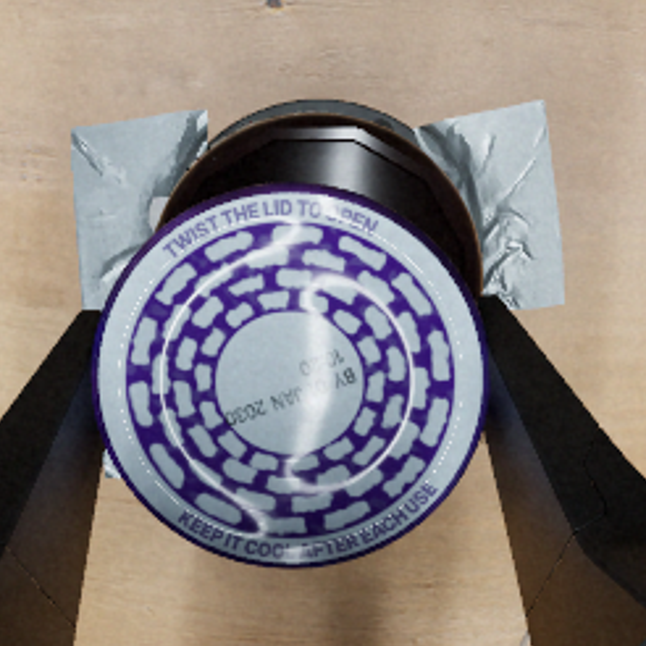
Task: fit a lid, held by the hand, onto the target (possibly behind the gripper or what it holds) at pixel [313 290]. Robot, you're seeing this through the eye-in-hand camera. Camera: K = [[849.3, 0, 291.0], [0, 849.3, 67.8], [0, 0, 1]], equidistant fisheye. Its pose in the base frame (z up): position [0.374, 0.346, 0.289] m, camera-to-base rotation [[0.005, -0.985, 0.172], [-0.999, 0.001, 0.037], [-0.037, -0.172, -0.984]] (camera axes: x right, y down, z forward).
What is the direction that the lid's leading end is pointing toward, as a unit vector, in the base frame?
[-0.02, 0.00, -1.00]

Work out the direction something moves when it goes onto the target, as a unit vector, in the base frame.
[0.00, 0.00, -1.00]

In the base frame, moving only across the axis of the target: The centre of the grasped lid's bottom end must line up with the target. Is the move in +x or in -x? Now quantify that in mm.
14 mm +x

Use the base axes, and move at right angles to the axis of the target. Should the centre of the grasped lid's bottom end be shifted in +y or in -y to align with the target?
-y

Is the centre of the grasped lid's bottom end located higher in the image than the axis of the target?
no

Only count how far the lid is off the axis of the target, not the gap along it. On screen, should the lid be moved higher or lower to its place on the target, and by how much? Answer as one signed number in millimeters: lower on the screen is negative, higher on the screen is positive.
+14 mm

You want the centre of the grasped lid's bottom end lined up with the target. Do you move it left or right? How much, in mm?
4 mm right

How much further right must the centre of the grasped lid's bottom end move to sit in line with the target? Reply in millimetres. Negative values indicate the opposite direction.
4

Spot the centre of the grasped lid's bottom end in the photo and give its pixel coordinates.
(291, 375)

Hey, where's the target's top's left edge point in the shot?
(148, 288)

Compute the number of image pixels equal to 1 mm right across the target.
5.6

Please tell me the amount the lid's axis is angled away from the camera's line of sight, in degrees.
10

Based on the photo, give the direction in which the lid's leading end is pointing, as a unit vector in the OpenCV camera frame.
[0.03, 0.19, 0.98]

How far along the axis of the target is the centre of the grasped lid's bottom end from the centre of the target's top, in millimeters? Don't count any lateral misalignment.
Hard to tell when looking along the axis: roughly 0 to 15 mm. A look from the side would settle it.

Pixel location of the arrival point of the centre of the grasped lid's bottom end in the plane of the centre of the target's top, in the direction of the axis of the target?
(292, 368)
